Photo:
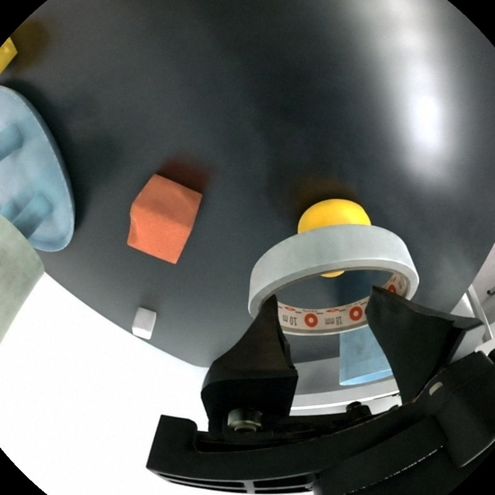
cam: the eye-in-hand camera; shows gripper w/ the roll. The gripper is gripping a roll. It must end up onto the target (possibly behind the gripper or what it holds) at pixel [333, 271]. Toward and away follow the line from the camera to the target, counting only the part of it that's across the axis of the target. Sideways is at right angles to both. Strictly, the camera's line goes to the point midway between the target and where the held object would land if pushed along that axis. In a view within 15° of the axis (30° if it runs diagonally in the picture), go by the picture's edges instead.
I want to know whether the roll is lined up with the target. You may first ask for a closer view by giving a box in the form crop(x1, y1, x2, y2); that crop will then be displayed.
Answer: crop(210, 110, 430, 330)
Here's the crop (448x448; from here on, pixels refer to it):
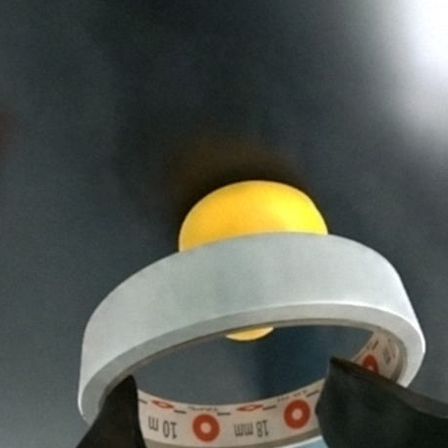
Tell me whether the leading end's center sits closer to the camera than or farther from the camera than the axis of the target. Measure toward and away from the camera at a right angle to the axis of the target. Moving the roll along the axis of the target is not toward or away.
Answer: farther
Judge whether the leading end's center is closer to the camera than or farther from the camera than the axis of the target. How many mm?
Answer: farther, 2.4 mm
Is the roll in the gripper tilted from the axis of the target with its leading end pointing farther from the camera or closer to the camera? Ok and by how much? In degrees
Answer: closer, 3 degrees
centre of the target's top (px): [250, 328]
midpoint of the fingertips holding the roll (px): [234, 392]
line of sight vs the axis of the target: 55 degrees
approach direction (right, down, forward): [0.05, -0.72, 0.69]
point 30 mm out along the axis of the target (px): [271, 428]
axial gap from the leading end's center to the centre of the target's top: 4.3 mm
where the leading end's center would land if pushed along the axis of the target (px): [244, 334]
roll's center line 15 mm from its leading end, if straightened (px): [256, 395]
